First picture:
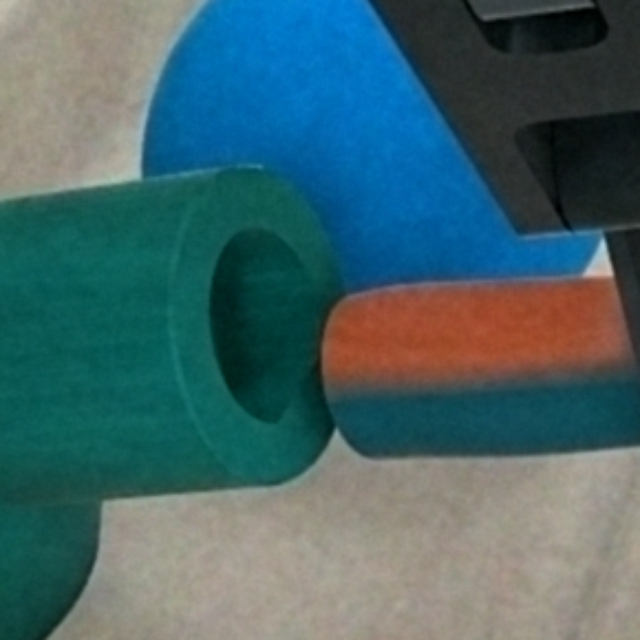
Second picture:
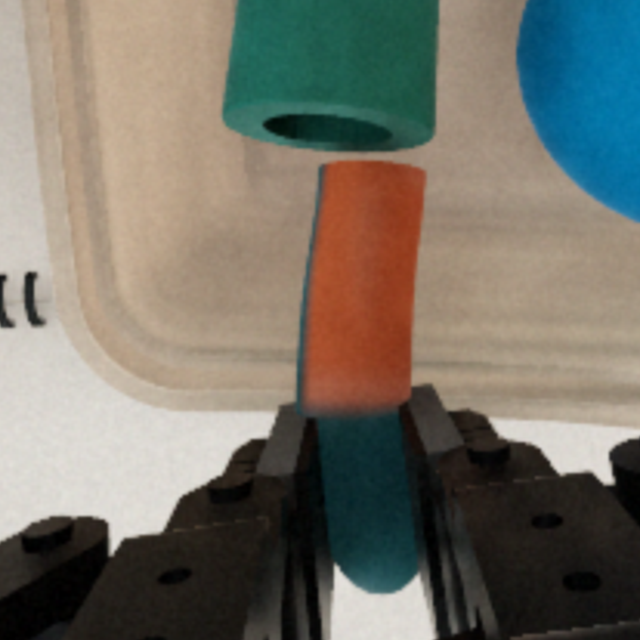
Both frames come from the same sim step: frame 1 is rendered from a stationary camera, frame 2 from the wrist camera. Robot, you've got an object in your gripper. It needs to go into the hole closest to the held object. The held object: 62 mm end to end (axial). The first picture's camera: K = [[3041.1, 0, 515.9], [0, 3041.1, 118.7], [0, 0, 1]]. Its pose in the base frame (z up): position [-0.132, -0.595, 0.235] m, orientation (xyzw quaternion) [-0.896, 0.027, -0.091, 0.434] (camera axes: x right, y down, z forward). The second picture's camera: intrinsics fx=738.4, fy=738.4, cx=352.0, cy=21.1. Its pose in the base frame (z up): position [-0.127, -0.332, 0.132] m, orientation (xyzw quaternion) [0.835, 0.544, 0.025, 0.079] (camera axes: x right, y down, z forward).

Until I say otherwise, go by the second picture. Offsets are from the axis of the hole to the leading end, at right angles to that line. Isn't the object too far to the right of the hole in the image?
Yes
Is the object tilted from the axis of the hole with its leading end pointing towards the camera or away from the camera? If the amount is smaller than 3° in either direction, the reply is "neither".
neither
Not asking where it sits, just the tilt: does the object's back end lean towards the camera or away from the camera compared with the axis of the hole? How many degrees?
away, 1°
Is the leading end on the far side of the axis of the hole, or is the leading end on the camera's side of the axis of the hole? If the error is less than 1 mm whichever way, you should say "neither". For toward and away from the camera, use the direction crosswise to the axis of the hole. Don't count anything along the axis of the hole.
far side
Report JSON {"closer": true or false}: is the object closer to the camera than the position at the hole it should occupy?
{"closer": false}
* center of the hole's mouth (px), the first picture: (266, 323)
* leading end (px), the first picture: (365, 375)
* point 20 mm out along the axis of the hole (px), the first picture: (427, 305)
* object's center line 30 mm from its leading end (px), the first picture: (611, 352)
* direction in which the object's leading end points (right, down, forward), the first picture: [-0.89, 0.12, 0.45]
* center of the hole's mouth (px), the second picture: (327, 130)
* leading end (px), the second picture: (372, 168)
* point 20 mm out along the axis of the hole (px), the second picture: (316, 260)
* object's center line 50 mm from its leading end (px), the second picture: (357, 498)
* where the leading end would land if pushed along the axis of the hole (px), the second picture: (374, 150)
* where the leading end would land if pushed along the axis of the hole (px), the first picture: (339, 377)
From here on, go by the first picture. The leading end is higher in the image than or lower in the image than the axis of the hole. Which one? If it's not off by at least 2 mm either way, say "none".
lower
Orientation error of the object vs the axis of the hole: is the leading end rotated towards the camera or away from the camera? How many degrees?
towards, 1°
